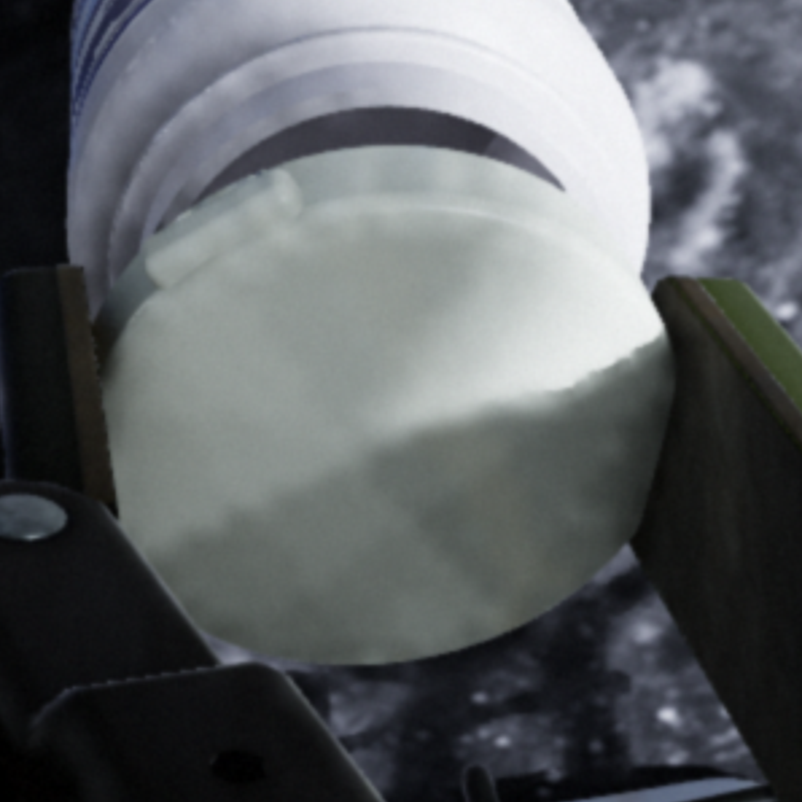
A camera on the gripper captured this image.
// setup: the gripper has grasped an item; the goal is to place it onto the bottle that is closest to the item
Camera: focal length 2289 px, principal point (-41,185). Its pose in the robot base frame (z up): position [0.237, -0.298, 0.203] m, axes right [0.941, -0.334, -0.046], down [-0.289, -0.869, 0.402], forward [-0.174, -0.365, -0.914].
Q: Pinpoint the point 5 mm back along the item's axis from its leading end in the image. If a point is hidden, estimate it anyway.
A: (375,429)

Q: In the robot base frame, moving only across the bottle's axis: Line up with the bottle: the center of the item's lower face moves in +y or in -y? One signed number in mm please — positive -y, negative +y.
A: -2

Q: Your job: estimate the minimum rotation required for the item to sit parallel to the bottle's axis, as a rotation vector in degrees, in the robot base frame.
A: [-9, 0, 0]

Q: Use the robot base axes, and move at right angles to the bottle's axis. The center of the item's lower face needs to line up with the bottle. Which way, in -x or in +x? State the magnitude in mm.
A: +x, 2 mm

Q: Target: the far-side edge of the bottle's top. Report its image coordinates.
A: (427,510)

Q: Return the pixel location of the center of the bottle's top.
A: (376,310)

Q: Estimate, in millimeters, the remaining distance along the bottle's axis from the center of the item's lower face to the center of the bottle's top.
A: 7 mm

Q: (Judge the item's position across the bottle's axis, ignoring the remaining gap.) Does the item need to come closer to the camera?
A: Yes.

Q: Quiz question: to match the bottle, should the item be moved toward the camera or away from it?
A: Toward it

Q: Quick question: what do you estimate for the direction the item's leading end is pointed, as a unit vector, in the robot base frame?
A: [0.00, 0.16, -0.99]

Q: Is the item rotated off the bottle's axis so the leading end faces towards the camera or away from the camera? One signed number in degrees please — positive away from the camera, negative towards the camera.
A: -9

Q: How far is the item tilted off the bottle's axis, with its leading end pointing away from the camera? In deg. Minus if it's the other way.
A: -9

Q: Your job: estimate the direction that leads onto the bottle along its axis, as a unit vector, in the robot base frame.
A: [0.00, 0.00, -1.00]

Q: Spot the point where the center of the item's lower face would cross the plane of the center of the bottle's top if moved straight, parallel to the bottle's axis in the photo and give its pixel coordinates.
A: (353,342)

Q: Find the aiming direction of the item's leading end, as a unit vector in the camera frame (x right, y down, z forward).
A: [-0.01, -0.54, 0.84]

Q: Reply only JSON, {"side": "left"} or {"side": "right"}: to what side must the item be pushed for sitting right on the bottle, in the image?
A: {"side": "right"}

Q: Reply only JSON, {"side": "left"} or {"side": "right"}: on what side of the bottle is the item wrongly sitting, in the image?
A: {"side": "left"}

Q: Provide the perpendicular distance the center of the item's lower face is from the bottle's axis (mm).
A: 3 mm
